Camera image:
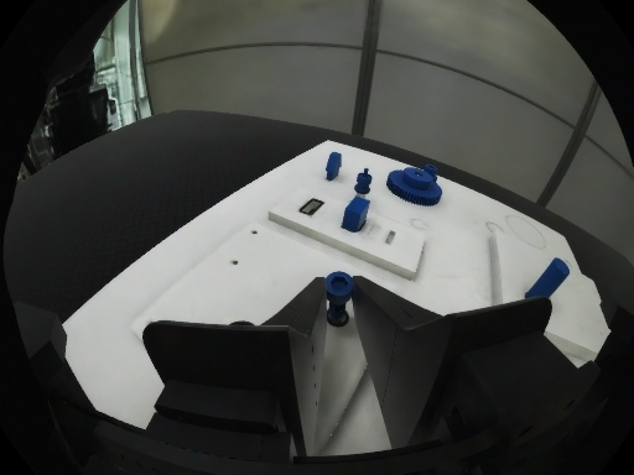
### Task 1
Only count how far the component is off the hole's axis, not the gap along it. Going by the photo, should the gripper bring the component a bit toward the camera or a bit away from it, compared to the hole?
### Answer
A bit toward the camera, 1 mm.

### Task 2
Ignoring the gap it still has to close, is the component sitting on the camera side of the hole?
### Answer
No

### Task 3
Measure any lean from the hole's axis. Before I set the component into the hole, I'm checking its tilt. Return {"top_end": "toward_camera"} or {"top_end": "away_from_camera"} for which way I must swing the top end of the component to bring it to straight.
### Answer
{"top_end": "away_from_camera"}

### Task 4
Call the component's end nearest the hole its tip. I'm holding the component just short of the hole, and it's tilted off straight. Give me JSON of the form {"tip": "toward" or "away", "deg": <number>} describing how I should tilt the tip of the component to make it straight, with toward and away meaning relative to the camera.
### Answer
{"tip": "toward", "deg": 8}

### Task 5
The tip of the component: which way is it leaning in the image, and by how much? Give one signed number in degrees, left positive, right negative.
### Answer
-5°
